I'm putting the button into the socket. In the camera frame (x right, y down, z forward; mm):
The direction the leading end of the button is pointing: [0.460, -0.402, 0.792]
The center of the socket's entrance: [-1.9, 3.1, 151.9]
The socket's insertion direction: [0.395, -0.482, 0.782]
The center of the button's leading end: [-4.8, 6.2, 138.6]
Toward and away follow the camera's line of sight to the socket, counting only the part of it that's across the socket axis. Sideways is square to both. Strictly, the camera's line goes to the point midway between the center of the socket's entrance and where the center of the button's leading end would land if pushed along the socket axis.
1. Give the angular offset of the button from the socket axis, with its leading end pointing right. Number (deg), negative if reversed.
6

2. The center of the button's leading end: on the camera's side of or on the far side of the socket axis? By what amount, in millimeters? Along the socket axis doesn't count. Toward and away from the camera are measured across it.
5 mm to the camera's side

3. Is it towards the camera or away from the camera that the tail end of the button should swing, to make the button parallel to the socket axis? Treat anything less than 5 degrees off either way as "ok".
ok
